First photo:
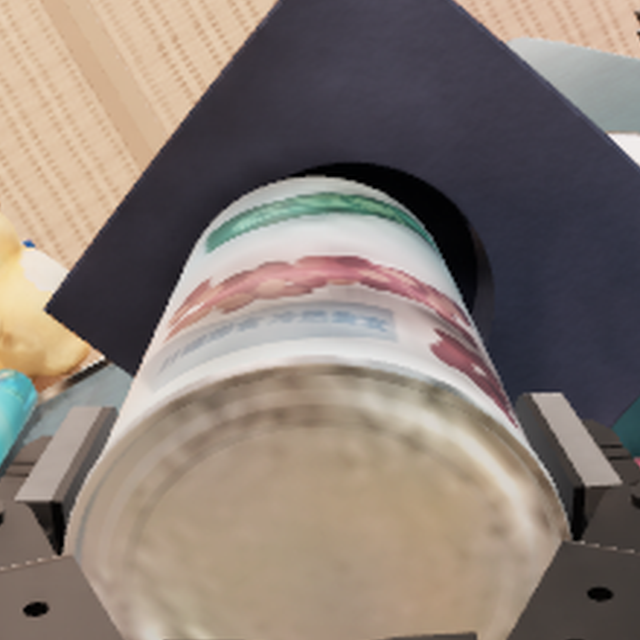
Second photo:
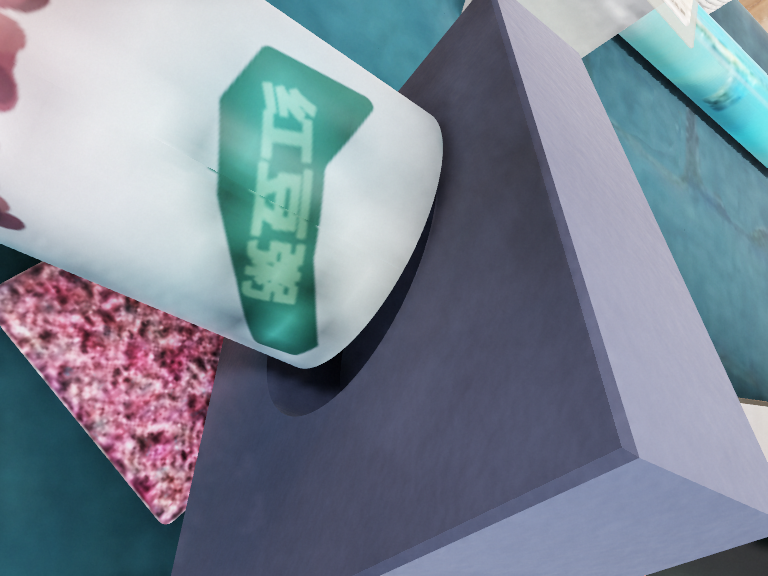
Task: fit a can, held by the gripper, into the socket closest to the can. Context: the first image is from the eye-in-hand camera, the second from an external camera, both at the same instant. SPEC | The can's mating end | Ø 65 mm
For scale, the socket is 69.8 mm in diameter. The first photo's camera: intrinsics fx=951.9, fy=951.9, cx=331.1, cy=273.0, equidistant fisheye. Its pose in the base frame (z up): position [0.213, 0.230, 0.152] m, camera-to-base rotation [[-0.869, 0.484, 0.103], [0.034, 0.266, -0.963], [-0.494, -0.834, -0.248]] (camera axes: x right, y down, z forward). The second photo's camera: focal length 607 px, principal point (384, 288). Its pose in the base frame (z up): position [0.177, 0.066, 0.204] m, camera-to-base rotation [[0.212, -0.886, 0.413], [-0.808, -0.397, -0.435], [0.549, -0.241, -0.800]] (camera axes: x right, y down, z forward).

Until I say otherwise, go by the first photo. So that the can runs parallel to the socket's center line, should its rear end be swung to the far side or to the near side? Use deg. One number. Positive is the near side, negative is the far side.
1
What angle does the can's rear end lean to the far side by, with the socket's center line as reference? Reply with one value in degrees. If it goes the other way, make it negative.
1
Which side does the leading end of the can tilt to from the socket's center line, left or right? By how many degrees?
1° right
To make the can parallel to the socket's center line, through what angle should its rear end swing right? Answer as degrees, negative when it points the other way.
1
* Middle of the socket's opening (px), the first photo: (350, 307)
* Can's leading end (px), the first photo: (315, 311)
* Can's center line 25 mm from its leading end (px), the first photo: (317, 349)
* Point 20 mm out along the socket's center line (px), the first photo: (355, 335)
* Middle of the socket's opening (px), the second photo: (340, 270)
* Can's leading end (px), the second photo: (352, 236)
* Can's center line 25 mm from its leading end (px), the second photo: (255, 184)
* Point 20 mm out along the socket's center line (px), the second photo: (263, 232)
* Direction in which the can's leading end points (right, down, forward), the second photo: [0.81, 0.41, 0.42]
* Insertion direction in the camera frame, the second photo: [0.81, 0.40, 0.44]
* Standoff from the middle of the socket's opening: 0.9 mm
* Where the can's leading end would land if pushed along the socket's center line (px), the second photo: (355, 238)
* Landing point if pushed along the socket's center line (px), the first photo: (315, 310)
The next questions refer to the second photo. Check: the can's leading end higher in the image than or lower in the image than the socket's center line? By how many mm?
8.2 mm higher
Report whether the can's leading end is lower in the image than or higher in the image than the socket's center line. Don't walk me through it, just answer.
Higher
